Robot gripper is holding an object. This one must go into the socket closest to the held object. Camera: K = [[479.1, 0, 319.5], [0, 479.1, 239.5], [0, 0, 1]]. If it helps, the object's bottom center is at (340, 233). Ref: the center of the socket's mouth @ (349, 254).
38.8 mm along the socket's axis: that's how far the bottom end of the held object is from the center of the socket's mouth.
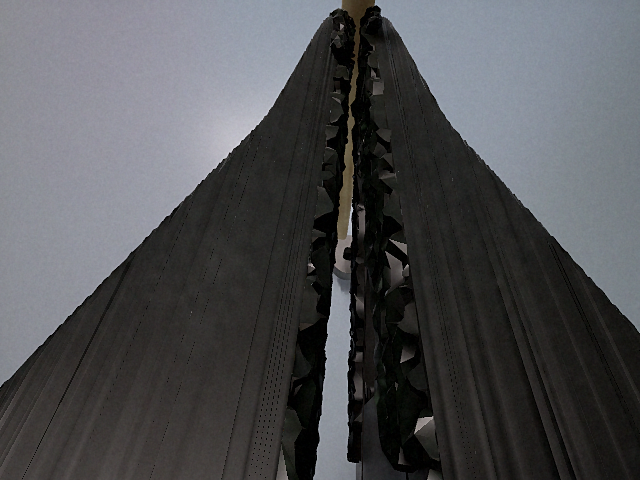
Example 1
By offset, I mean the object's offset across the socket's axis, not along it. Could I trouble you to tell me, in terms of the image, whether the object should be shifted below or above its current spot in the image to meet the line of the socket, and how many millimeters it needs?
Below, 5 mm

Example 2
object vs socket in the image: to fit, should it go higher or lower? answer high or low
low

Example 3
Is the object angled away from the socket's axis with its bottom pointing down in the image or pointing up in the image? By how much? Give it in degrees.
0°

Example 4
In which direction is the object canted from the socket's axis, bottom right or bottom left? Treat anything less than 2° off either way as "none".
none
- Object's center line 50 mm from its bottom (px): (342, 208)
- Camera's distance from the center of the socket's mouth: 29.0 cm
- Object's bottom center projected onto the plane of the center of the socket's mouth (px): (338, 246)
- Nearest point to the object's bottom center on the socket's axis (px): (353, 241)
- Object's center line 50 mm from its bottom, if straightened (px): (343, 208)
